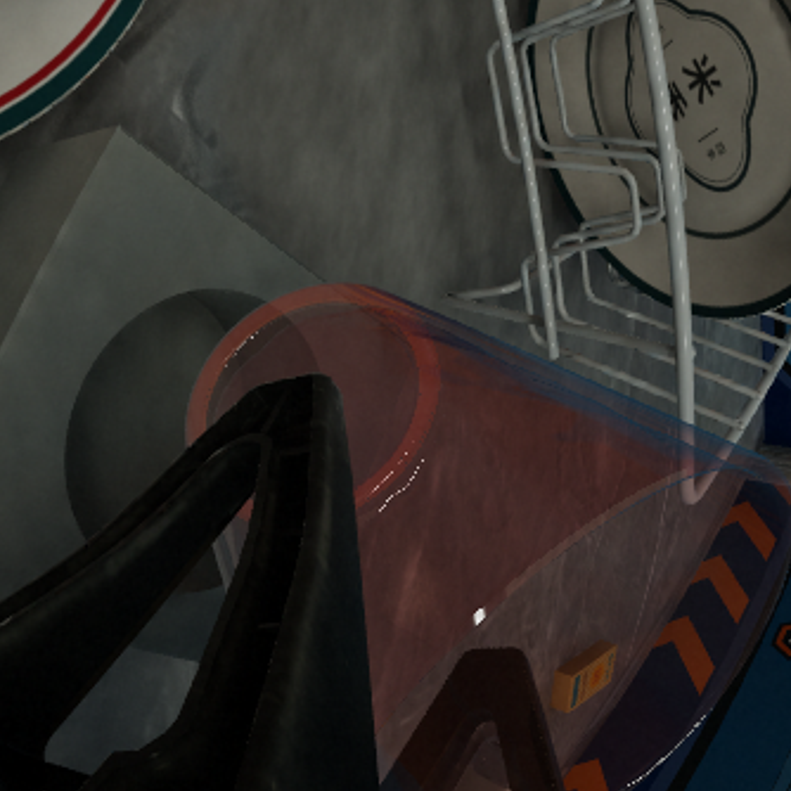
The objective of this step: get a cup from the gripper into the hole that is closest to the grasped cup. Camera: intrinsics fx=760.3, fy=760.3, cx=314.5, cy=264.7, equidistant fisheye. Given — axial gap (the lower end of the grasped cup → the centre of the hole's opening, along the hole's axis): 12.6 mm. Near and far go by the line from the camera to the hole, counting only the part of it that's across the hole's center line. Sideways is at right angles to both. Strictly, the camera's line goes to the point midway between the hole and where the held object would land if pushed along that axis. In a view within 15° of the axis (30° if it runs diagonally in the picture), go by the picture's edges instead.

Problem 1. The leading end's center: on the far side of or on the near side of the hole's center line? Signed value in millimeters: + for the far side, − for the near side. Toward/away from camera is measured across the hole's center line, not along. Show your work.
Leading end at [317, 410], hole at [210, 446]
Gap along the axis ≈ 12.6 mm
Pushed straight in, it lands at [281, 400]
Its miss has a component of 53.3 px to the far side
Scale that way ≈ 3.46 px/mm
Offset = 53.3 / 3.46 = 15.4 mm
Answer: 15.4
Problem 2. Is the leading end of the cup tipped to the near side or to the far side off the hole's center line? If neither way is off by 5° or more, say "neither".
far side
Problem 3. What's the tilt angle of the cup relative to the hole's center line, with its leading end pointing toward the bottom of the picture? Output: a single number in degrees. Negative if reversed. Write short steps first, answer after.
Leading end at [317, 410]
50 mm back along its center line: [434, 541]
If it were straight, that would be at [507, 457]
The difference has a component of 101.0 px toward the bottom of the picture
At about 5.75 px/mm, that's 101.0 / 5.75 = 17.6 mm
Its tail end leans asin(17.6 / 50) = 21° that way, so its leading end points toward the top of the picture
Answer: -21
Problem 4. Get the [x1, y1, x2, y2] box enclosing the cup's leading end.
[183, 279, 436, 522]
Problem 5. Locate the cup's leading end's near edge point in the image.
[202, 359]
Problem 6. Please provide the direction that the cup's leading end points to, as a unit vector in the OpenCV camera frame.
[-0.39, -0.30, 0.87]
